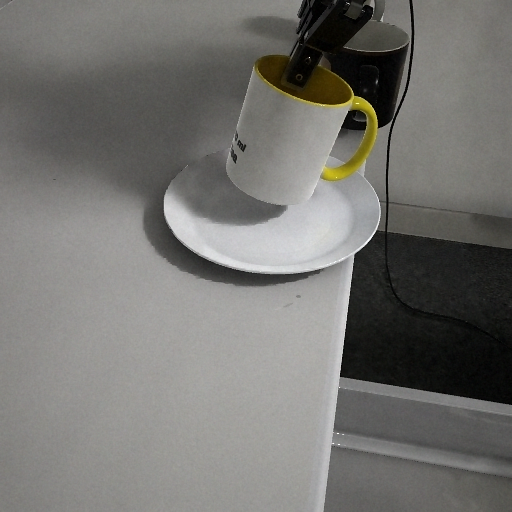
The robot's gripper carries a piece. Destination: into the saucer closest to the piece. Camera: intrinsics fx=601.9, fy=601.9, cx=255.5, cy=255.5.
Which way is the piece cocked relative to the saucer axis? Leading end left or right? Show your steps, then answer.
Leading end at (269, 178)
50 mm back along its center line: (287, 129)
If it were straight, that would be at (271, 127)
The difference has a component of 15.7 px right
At about 1.21 px/mm, that's 15.7 / 1.21 = 13.0 mm
Its upper end leans asin(13.0 / 50) = 15° that way, so its leading end points left
Answer: Left

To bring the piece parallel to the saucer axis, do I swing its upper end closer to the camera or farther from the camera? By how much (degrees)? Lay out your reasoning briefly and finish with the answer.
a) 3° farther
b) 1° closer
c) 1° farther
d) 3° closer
If it were straight, the piece would be seen about 56° from end-on
It's seen about 59° from end-on
Its upper end leans 59 - 56 = 3° farther from the camera, so its leading end points closer to the camera
Answer: d

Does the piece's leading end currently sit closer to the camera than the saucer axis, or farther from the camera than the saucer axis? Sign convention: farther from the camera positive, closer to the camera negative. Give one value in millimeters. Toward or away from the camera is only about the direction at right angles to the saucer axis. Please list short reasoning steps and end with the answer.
Leading end at (269, 178), saucer at (272, 199)
Gap along the axis ≈ 14.1 mm
Pushed straight in, it lands at (268, 191)
Its miss has a component of 7.7 px farther from the camera
Scale that way ≈ 0.66 px/mm
Offset = 7.7 / 0.66 = 11.7 mm
Answer: +11.7

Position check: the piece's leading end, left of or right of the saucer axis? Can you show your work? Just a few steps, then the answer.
Leading end at (269, 178), saucer at (272, 199)
Gap along the axis ≈ 14.1 mm
Pushed straight in, it lands at (268, 191)
Its miss has a component of 3.8 px left
Scale that way ≈ 1.13 px/mm
Offset = 3.8 / 1.13 = 3.4 mm
Answer: Left
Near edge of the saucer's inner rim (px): (269, 270)
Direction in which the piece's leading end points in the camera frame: [-0.28, 0.74, 0.61]
